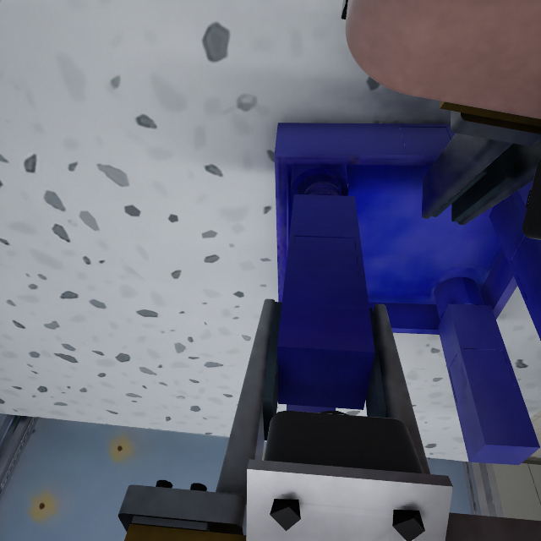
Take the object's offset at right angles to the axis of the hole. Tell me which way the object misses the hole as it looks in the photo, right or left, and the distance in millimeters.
Right, 1.8 millimeters
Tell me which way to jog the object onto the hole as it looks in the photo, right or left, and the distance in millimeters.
Left, 1.8 millimeters
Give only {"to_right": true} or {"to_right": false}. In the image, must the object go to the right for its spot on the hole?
{"to_right": false}
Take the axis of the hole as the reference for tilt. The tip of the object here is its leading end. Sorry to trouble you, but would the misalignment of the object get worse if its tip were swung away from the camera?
Yes
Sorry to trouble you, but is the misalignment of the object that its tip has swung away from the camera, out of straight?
Yes
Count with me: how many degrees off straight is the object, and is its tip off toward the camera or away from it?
10.2 degrees, away from the camera.
